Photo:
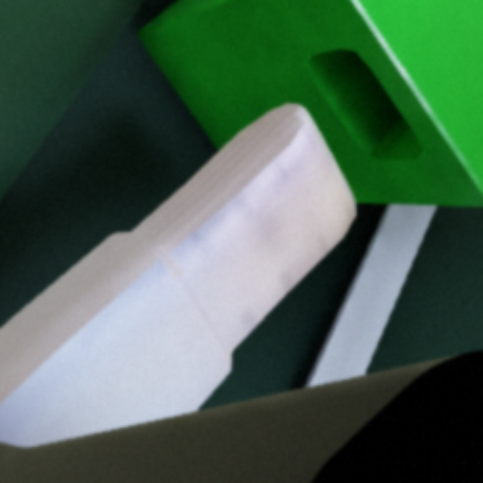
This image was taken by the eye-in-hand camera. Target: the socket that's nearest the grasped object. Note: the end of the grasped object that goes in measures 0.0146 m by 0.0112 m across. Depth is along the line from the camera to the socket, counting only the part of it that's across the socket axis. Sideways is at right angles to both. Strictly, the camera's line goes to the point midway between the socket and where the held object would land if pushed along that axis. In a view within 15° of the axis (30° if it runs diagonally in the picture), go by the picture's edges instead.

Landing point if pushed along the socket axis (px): (370, 101)
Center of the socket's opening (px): (362, 106)

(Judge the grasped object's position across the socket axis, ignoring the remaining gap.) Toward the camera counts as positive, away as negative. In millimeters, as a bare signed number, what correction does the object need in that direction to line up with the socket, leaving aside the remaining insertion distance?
-2

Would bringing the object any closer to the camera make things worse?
Yes
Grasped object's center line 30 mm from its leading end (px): (94, 373)

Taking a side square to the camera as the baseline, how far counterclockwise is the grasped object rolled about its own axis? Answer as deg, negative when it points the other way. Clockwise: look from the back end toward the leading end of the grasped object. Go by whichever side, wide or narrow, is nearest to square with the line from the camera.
-30.4
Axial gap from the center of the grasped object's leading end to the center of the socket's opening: 9 mm

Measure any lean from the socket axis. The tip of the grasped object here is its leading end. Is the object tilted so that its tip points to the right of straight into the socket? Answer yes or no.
yes

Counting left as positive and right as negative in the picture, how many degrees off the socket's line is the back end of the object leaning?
1.9°

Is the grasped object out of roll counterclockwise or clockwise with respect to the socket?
Clockwise
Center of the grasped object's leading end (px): (321, 152)
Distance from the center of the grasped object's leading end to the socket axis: 2 mm
